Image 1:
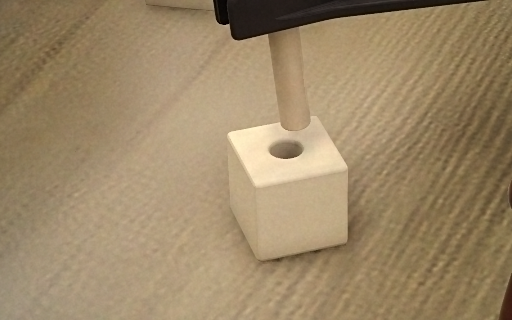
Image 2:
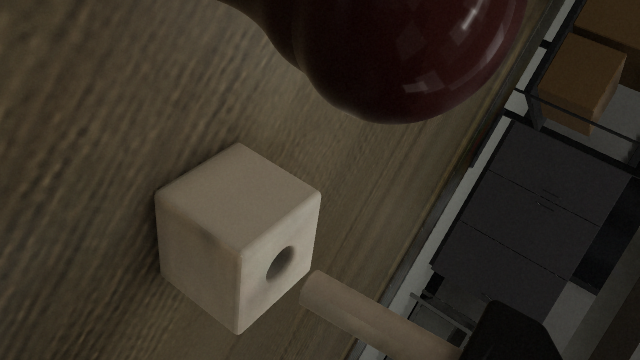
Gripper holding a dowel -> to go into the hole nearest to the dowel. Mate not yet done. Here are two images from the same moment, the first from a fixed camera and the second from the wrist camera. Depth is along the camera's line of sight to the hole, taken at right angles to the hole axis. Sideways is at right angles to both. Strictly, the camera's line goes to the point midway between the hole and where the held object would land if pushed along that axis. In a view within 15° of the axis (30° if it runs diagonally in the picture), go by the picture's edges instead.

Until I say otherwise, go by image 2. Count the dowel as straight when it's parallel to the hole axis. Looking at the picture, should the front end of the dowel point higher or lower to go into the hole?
higher

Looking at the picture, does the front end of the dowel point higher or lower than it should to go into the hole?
lower

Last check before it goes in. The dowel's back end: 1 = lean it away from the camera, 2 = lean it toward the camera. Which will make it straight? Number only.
2

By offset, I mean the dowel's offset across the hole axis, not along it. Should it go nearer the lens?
No
